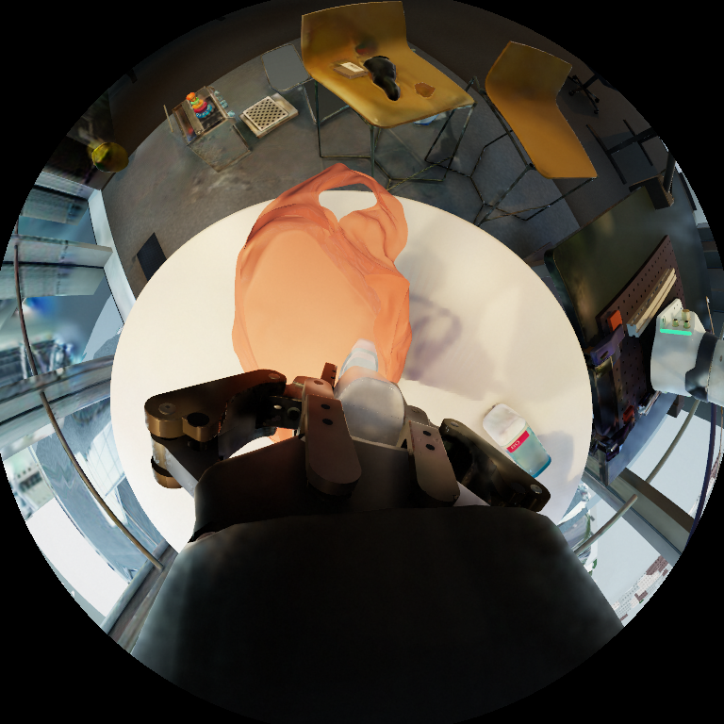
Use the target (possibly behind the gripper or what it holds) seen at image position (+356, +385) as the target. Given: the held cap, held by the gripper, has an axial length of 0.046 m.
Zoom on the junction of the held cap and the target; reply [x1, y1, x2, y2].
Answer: [280, 320, 430, 470]
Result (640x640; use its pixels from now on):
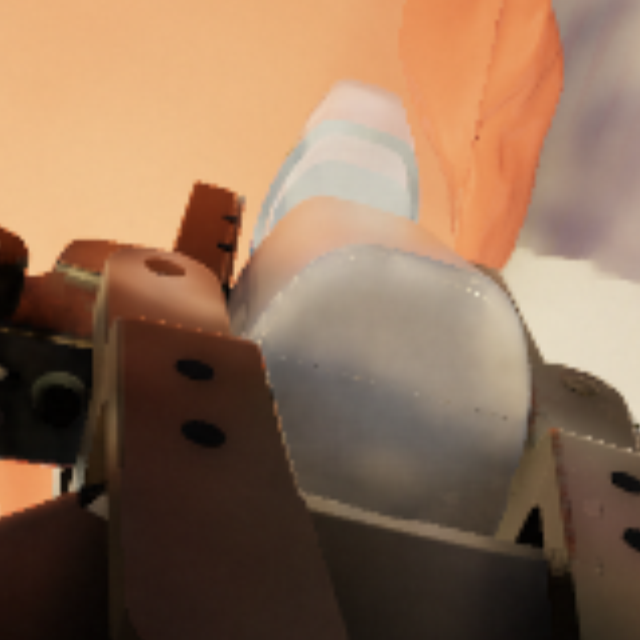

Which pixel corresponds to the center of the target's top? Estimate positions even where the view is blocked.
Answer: x=328, y=279

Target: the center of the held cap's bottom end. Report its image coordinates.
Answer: x=321, y=369

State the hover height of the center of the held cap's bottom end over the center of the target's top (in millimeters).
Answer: 40 mm

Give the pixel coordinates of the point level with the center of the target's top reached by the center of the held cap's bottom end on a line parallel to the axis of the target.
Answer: x=332, y=280

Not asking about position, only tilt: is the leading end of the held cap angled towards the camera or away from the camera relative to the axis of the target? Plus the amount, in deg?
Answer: Away, 8°

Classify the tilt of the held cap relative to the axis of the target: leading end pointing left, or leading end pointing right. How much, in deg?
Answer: Left, 6°

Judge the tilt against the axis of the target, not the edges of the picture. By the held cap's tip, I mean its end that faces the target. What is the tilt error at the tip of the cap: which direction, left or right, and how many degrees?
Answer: Left, 6°

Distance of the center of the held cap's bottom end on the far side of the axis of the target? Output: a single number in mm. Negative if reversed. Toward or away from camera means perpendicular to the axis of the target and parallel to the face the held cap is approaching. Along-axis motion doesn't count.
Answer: 0

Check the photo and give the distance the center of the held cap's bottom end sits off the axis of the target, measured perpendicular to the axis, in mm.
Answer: 1 mm
